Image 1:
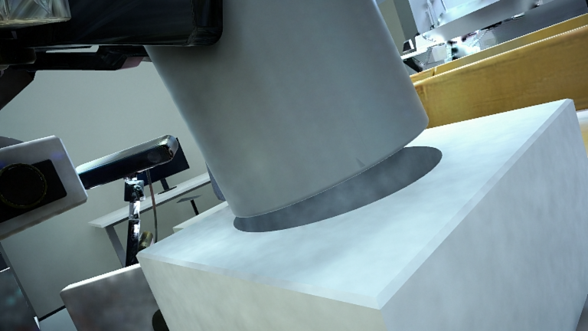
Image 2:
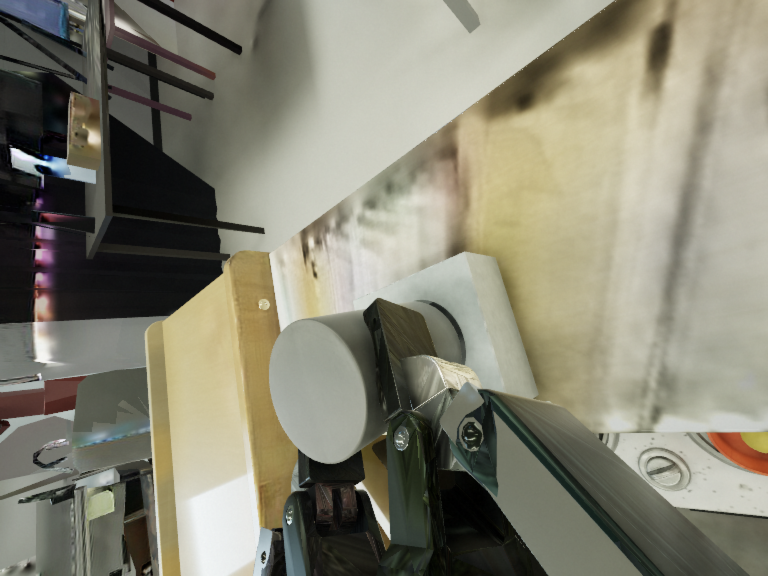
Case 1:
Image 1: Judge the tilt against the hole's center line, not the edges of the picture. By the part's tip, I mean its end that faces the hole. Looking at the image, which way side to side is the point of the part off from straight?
Right

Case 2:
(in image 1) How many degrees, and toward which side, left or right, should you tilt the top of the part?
6.5 degrees, right

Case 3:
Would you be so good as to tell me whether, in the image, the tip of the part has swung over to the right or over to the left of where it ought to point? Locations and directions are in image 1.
It has swung 6.5° over to the right.
